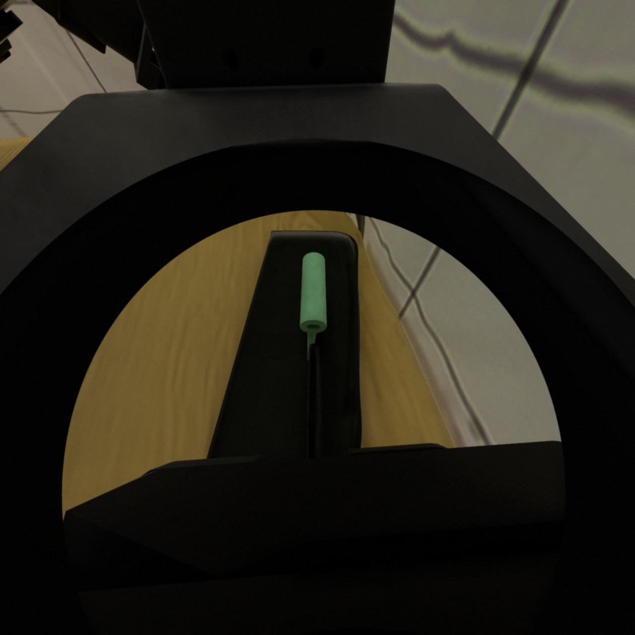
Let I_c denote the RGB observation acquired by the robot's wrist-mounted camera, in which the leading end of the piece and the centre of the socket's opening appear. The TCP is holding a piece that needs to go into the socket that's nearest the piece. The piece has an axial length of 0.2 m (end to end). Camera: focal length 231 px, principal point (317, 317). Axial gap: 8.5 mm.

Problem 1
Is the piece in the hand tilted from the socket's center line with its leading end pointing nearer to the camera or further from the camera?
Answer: nearer

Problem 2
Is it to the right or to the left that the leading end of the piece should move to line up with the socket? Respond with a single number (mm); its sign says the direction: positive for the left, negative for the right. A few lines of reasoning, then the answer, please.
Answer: Leading end at (313, 343), socket at (313, 326)
Gap along the axis ≈ 8.5 mm
Pushed straight in, it lands at (313, 328)
Its miss has a component of 0.6 px to the right
Scale that way ≈ 1.99 px/mm
Offset = 0.6 / 1.99 = 0.3 mm
Answer: 0.3

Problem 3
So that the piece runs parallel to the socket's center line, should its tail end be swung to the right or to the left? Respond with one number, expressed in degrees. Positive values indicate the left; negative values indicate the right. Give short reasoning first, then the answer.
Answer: Leading end at (313, 343)
30 mm back along its center line: (313, 410)
If it were straight, that would be at (313, 409)
The difference has a component of 0.5 px to the right
At about 2.32 px/mm, that's 0.5 / 2.32 = 0.2 mm
Its tail end leans asin(0.2 / 30) = 0° that way
Answer: 0

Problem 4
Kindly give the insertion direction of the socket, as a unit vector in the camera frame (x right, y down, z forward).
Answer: [0.00, -0.84, 0.54]

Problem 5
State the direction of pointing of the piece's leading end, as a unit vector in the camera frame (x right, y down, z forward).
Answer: [-0.01, -0.95, 0.30]
